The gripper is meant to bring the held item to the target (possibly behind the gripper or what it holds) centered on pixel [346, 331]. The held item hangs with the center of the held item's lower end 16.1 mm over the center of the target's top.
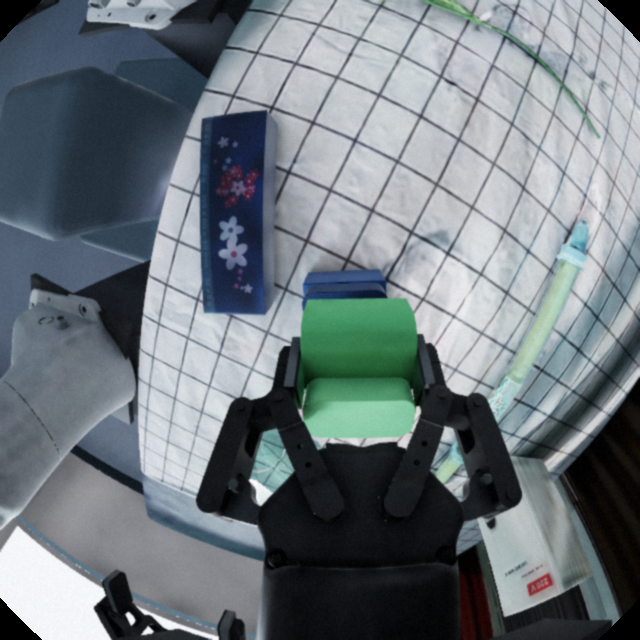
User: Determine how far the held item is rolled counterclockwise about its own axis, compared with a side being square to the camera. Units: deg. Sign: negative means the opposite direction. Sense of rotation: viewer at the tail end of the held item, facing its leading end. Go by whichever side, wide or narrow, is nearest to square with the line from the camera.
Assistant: -3

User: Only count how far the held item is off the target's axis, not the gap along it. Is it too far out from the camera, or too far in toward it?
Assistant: Too far out from the camera, 1.2 mm.

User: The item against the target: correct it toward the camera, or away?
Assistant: toward the camera

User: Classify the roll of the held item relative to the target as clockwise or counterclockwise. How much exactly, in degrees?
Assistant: clockwise, 1 deg
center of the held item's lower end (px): [357, 342]
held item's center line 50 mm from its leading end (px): [359, 389]
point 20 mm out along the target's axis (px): [346, 344]
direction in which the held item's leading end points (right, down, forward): [0.08, -0.42, 0.91]
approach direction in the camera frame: [0.07, -0.39, 0.92]
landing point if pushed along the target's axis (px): [356, 332]
